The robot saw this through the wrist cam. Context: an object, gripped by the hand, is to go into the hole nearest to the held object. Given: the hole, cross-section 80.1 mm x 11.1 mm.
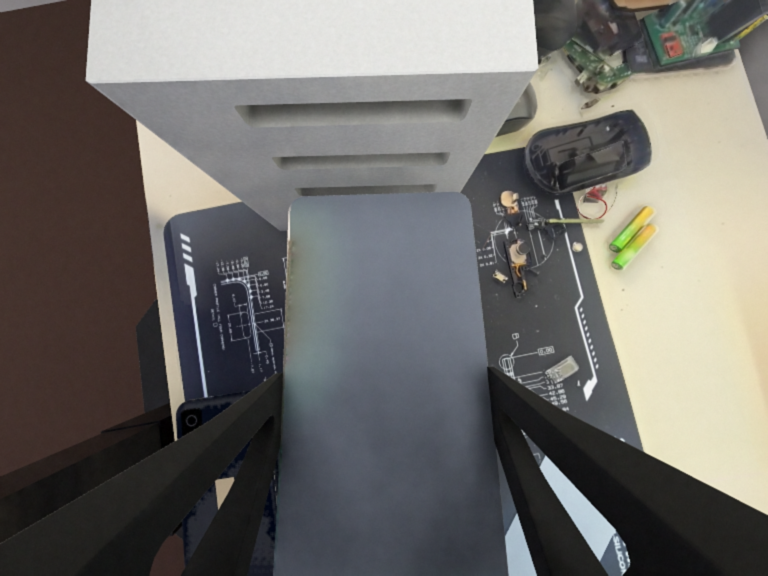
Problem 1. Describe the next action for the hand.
Swing the object's back end 6.8° away from the viewer, pivoting on its leading end. Move the object 7.7 mm to the left and 4.4 mm away from the viewer. Then push it straight in.
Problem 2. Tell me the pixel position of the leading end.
[379, 197]
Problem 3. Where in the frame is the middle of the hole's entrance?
[362, 161]
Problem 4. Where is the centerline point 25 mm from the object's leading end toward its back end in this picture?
[381, 251]
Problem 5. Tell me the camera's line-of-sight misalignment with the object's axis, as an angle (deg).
60.2°
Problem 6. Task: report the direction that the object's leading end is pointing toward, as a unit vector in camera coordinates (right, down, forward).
[-0.03, -0.98, 0.20]
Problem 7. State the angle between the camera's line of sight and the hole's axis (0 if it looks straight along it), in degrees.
60.4°
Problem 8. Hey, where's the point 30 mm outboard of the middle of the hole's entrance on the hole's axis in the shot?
[363, 224]
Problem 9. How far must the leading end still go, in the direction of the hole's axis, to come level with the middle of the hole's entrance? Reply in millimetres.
19.4 mm
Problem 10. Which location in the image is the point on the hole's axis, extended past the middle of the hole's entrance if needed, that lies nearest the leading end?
[362, 201]
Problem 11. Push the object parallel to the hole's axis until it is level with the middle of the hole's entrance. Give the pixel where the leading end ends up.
[378, 155]
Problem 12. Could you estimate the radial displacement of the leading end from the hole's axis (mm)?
8.9 mm
